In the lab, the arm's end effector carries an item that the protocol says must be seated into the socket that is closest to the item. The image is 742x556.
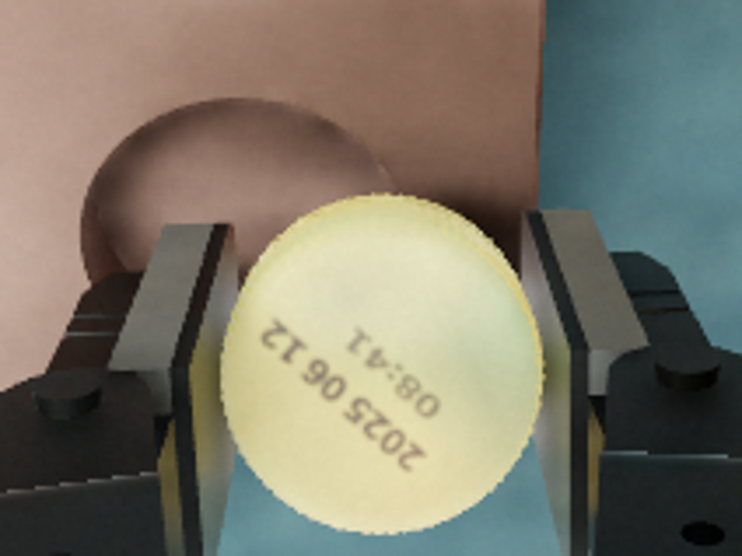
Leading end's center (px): [382, 342]
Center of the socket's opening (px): [245, 244]
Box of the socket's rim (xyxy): [80, 98, 407, 376]
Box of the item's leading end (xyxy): [231, 193, 531, 490]
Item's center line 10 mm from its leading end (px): [382, 362]
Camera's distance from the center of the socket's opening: 16.2 cm
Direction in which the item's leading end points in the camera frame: [-0.05, -0.05, 1.00]
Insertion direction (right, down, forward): [-0.06, -0.45, 0.89]
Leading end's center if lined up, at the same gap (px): [238, 294]
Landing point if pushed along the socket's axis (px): [381, 290]
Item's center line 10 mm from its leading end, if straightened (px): [383, 402]
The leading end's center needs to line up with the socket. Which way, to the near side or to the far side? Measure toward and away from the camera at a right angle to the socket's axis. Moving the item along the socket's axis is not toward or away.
Near side
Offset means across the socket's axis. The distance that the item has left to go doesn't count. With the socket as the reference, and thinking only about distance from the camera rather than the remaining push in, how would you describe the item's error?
Further from the camera than the target
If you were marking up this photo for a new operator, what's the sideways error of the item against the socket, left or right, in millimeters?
Right, 15 mm
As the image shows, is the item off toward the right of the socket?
Yes
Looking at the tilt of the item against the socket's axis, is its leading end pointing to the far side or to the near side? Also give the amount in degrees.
24° to the far side
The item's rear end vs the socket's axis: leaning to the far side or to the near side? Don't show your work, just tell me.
Near side
